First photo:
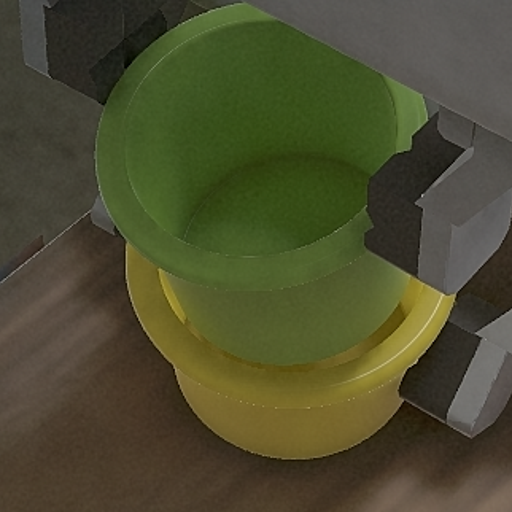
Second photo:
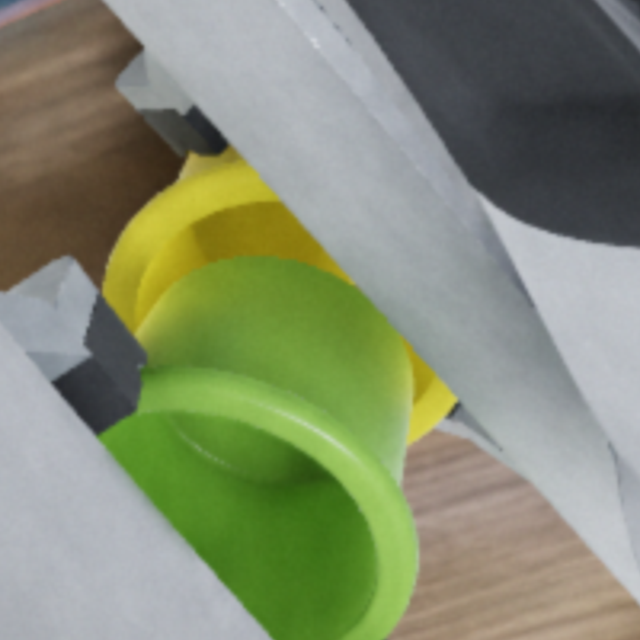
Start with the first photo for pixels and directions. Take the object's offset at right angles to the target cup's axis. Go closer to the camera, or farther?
Farther.

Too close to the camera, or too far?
Too close.

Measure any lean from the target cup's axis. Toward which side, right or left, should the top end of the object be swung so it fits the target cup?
right
